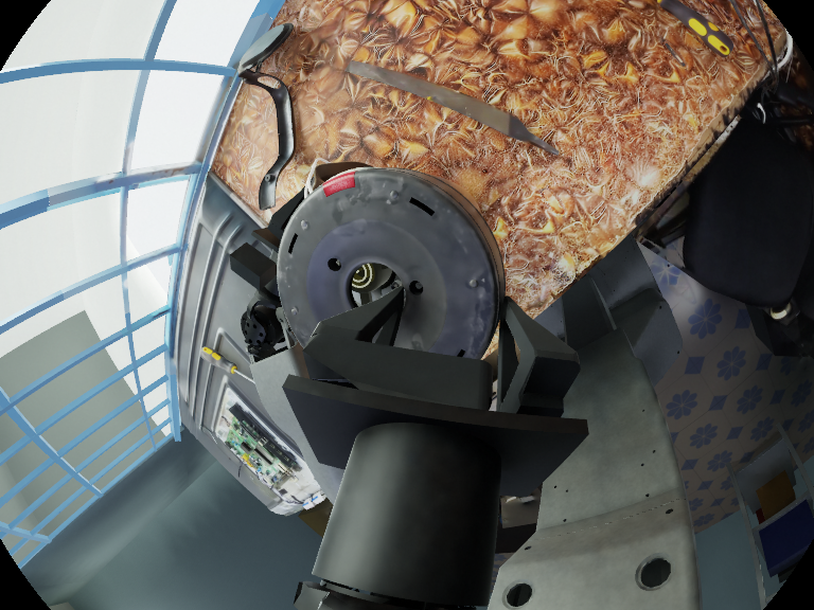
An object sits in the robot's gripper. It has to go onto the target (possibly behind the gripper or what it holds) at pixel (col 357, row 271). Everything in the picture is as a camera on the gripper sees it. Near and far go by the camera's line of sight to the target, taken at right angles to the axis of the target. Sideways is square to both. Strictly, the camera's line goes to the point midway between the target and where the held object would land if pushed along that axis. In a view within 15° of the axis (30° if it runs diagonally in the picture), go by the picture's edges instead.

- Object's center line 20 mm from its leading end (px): [376, 293]
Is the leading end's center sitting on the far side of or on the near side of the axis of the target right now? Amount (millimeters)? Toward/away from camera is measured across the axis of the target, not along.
Near side, 23.7 mm
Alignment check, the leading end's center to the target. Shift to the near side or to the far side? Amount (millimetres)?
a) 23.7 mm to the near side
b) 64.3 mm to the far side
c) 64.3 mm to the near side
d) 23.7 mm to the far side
d
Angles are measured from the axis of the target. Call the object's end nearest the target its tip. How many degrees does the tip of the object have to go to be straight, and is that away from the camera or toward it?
4°, toward the camera
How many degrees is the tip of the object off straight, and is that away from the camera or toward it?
4°, away from the camera
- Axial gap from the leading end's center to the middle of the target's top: 10.2 mm
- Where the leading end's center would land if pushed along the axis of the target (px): [395, 279]
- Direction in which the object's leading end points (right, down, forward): [0.33, -0.34, 0.88]
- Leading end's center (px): [389, 283]
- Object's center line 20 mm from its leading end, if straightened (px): [375, 294]
